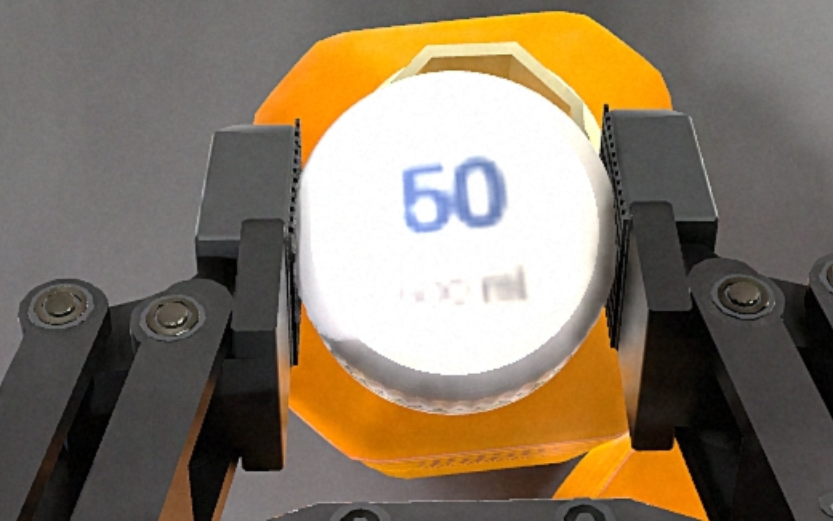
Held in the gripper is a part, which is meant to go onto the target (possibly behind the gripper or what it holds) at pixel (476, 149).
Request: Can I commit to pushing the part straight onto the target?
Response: Not yet. Move the part 2.5 mm right and 13.1 mm toward the top of the picture. Then guide it straight on.
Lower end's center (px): (453, 259)
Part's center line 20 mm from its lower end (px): (454, 228)
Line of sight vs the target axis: 11.5°
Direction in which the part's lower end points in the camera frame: [-0.02, 0.29, 0.96]
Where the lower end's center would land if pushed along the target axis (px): (453, 266)
